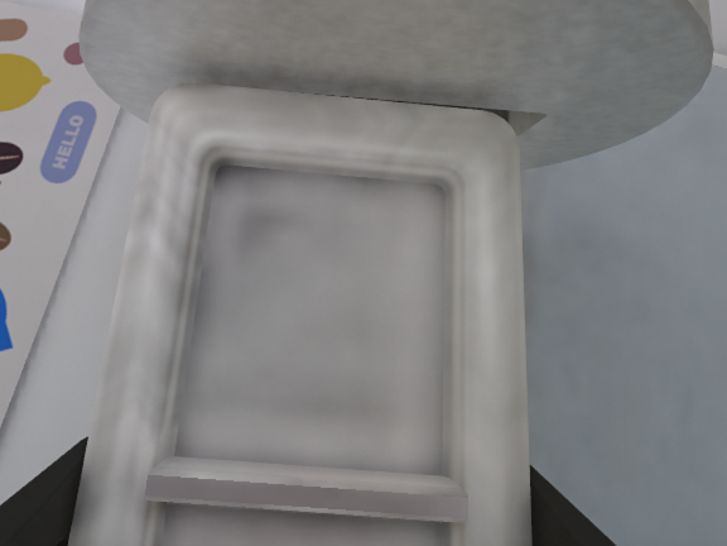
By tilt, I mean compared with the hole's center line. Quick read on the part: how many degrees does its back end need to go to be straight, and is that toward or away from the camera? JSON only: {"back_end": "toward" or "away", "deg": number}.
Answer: {"back_end": "away", "deg": 3.5}

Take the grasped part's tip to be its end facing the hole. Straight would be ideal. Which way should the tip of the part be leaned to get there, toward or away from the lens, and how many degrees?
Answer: Toward the lens, 3.5°

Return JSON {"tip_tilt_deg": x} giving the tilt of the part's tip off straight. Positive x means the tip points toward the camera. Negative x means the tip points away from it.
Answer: {"tip_tilt_deg": -3.5}

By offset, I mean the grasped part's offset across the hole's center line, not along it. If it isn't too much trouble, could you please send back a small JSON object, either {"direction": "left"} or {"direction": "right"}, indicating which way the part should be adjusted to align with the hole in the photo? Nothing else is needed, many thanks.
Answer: {"direction": "right"}

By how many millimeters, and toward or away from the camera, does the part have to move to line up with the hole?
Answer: 12 mm away from the camera.

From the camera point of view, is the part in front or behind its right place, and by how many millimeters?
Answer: In front, 12 mm

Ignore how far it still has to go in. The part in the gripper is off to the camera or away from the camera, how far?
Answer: To the camera, 12 mm.
